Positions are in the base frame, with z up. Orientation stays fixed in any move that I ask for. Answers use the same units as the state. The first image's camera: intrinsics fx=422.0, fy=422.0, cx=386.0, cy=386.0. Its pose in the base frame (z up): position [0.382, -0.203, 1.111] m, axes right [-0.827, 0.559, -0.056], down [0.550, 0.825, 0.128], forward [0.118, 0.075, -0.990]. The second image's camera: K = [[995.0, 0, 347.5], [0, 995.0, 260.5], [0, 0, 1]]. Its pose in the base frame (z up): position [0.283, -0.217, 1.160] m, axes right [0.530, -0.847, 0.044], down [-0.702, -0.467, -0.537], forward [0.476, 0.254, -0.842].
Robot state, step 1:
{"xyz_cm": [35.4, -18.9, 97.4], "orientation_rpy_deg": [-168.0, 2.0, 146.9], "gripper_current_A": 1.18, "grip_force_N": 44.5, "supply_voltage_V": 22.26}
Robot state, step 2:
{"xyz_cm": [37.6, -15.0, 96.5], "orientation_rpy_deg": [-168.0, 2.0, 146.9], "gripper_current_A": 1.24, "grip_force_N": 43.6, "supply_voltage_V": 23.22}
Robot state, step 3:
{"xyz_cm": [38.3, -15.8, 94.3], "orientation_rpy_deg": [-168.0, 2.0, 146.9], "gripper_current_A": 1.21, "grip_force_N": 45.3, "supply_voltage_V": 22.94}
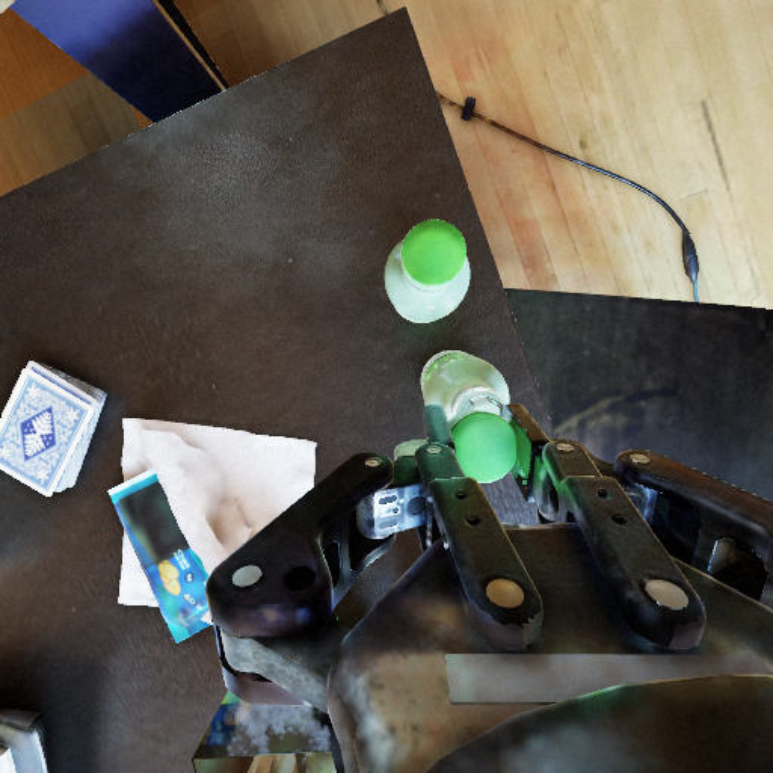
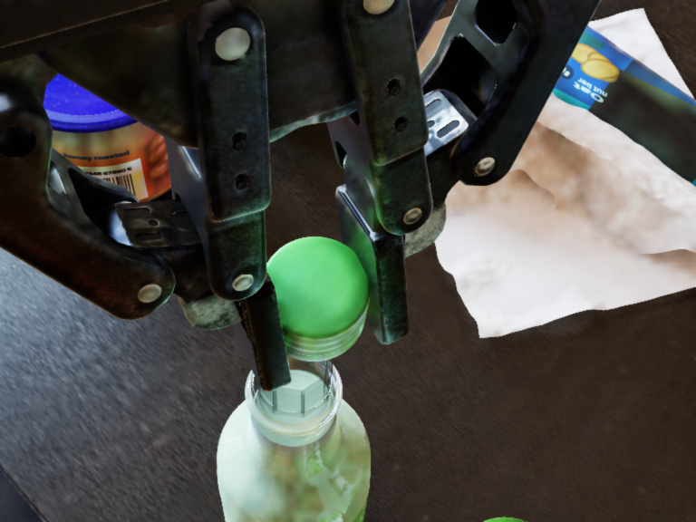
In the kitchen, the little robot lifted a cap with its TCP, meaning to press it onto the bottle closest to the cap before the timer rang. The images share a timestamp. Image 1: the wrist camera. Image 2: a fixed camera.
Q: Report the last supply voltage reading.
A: 22.94 V

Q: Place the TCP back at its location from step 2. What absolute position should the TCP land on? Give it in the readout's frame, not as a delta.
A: [37.6, -15.0, 96.5]

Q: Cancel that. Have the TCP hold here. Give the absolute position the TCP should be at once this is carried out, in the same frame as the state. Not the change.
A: [38.3, -15.8, 94.3]
